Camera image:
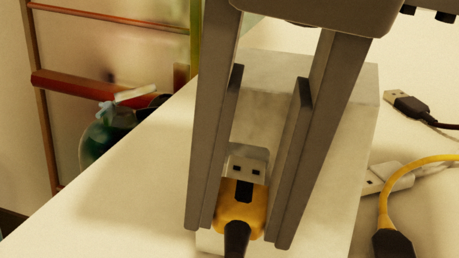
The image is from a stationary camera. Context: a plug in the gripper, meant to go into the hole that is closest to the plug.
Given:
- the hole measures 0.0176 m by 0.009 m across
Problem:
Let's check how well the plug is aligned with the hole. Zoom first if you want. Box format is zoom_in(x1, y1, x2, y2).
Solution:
zoom_in(160, 98, 320, 258)
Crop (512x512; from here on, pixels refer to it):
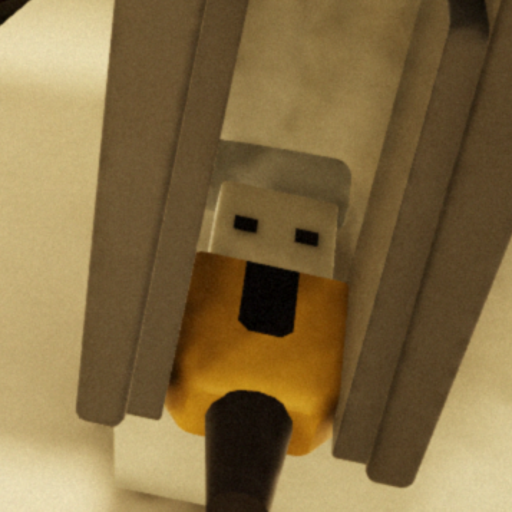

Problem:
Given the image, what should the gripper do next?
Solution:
Tilt the plug's rear end 9° left and 4° toward the camera, pivoting on its leading end. Roll it 10° counterclockwise, as seen from its rear end. Move the plug 2.0 mm left. Then guide it straight in.

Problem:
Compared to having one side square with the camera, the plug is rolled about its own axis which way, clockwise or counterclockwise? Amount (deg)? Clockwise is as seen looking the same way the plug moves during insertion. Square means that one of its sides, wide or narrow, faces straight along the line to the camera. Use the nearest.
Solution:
6° clockwise

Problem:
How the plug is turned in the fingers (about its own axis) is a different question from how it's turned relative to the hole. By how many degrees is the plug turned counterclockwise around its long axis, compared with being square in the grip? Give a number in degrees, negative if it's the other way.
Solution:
-1
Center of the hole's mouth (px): (265, 183)
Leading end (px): (276, 207)
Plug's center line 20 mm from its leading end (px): (258, 347)
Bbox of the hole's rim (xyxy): [181, 132, 353, 234]
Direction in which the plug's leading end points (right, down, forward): [0.11, -0.58, 0.81]
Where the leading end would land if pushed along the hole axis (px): (282, 192)
